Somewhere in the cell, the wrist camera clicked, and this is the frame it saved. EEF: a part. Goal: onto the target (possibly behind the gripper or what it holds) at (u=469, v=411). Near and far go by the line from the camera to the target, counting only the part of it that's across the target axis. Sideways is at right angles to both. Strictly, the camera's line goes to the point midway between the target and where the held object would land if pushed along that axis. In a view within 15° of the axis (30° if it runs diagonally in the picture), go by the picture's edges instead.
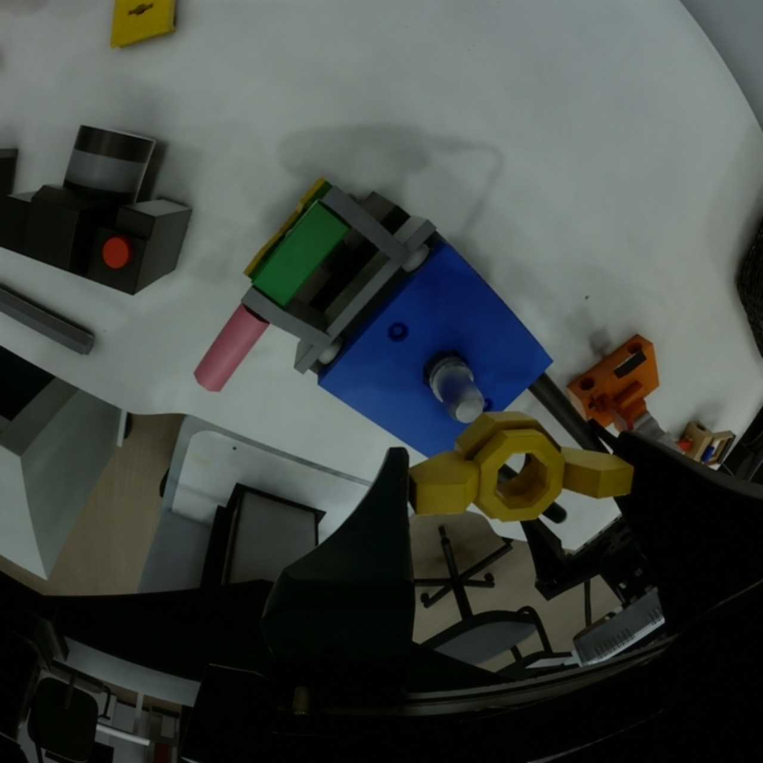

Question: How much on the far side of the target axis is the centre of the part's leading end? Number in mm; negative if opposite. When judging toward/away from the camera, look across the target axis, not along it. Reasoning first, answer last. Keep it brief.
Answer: Leading end at (498, 456), target at (469, 411)
Gap along the axis ≈ 25.6 mm
Pushed straight on, it lands at (475, 418)
Its miss has a component of 9.1 px further from the camera
Scale that way ≈ 1.81 px/mm
Offset = 9.1 / 1.81 = 5.0 mm
So: 5.0

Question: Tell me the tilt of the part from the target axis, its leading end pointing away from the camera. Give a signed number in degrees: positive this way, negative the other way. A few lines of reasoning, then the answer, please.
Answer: If it were straight, the part would be seen about 48° from end-on
It's seen about 24° from end-on
Its rear end leans 48 - 24 = 24° nearer to the camera, so its leading end points further from the camera
So: 24

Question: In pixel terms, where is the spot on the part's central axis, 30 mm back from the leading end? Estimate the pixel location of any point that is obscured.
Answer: (527, 483)

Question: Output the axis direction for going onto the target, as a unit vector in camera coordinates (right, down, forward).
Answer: [-0.14, -0.48, 0.87]

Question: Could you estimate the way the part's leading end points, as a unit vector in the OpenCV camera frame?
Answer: [0.00, -0.08, 1.00]

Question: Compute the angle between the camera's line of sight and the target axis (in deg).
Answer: 39°

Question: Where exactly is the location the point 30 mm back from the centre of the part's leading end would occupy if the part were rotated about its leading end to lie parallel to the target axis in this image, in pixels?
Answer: (531, 515)

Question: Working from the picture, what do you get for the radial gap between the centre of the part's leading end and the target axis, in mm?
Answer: 5.1 mm
